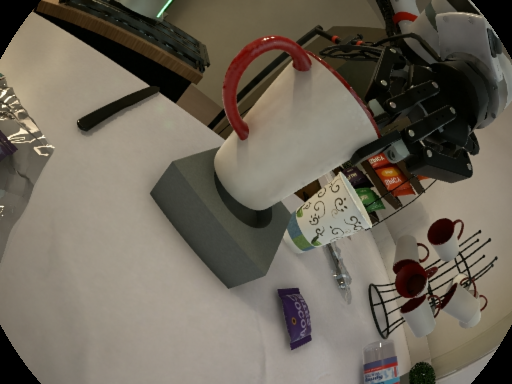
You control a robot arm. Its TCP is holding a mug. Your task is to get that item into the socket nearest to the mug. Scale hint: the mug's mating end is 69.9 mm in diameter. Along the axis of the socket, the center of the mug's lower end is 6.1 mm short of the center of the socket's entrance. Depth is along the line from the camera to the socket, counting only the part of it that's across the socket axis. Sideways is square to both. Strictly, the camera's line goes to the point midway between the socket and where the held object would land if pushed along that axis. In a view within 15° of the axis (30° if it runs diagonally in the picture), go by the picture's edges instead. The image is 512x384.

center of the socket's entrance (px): x=245, y=192
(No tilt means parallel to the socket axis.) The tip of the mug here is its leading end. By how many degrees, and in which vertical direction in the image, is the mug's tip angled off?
2° down
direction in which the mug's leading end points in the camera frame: [-0.68, 0.55, 0.48]
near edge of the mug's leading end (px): x=226, y=191
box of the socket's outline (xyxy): [214, 160, 272, 228]
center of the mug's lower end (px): x=243, y=178
